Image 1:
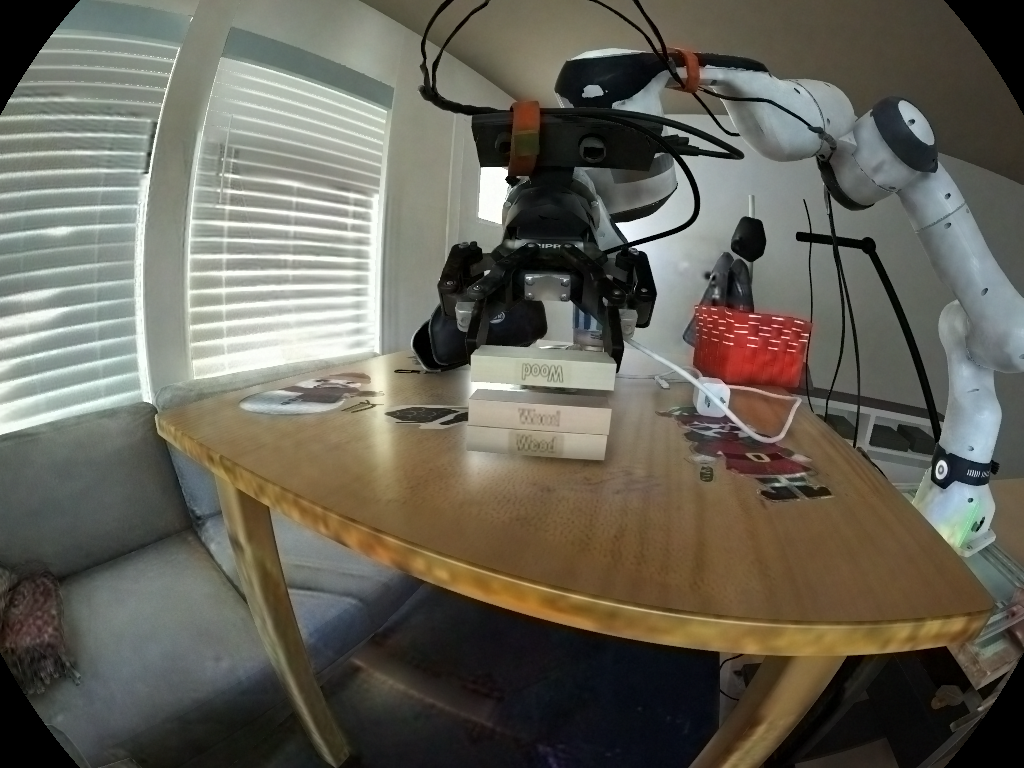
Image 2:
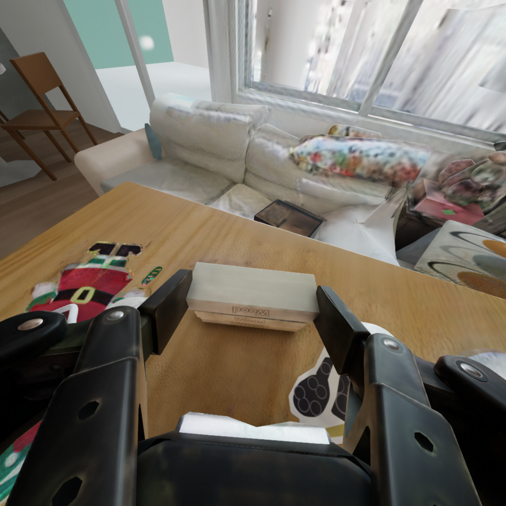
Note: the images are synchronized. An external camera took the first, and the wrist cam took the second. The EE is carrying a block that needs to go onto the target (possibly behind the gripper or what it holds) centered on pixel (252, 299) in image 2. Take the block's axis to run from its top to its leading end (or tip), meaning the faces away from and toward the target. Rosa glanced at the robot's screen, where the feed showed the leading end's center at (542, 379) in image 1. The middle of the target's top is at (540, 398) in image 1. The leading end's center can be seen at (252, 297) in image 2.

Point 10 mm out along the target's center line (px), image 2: (253, 293)
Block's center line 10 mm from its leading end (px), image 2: (253, 289)
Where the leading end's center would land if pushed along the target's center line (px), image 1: (541, 396)
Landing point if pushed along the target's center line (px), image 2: (251, 302)
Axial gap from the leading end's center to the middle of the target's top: 10.0 mm
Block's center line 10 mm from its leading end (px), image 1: (543, 361)
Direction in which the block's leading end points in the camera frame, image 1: [-0.03, 0.95, 0.31]
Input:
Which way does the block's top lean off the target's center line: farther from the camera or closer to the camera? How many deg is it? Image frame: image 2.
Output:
5° farther
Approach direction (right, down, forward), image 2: [-0.07, 0.60, 0.80]
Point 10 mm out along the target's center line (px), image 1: (542, 380)
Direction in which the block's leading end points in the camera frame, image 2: [-0.08, 0.66, 0.75]
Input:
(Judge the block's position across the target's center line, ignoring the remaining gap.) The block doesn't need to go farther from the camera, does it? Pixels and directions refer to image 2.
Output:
Yes, it does.
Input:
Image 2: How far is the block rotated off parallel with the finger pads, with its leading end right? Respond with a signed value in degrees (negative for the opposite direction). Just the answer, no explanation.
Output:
1
